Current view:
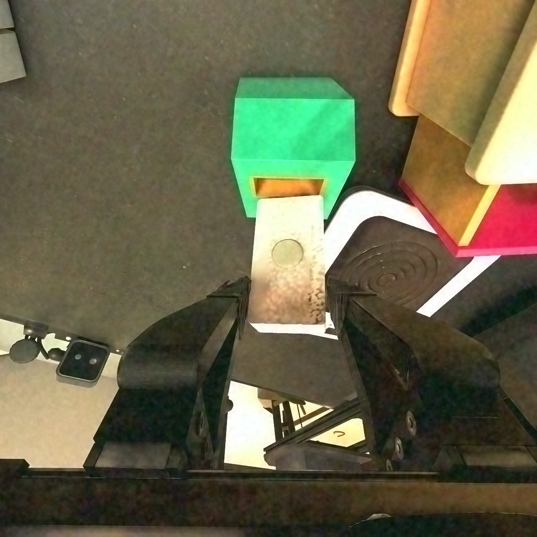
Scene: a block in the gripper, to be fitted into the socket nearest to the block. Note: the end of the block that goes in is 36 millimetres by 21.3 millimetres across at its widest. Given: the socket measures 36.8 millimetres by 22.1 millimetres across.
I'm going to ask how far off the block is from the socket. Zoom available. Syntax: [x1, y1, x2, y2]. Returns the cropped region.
[140, 170, 360, 390]
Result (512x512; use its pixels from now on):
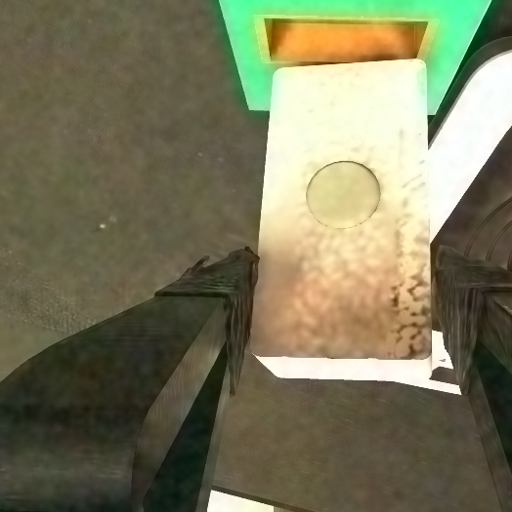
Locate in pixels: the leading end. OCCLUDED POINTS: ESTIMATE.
x=353, y=88
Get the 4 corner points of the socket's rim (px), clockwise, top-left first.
x=263, y=17, x=428, y=21, x=414, y=64, x=270, y=60
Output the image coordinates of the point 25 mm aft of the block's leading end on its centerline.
x=350, y=177
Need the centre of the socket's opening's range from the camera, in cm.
16.7 cm
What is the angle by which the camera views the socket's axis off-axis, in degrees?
64 deg
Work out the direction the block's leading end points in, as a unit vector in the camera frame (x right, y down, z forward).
[0.06, -0.92, 0.39]
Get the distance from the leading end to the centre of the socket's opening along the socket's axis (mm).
8.1 mm
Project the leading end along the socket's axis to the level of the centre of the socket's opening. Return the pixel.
x=354, y=58
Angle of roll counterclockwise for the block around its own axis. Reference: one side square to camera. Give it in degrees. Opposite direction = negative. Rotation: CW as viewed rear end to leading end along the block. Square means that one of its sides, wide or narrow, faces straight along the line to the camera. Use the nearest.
7
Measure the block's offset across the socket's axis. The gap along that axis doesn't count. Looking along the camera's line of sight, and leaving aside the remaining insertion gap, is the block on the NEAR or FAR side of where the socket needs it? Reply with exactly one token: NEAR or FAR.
FAR
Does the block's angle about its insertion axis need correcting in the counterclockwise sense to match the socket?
No.
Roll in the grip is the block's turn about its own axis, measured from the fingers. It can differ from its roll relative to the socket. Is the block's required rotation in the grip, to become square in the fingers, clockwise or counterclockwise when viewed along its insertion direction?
Clockwise
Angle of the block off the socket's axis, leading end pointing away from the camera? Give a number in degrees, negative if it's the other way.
12
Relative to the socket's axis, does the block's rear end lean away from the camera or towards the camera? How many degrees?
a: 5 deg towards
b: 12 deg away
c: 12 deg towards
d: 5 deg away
c
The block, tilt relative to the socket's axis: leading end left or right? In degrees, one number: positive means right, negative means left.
1
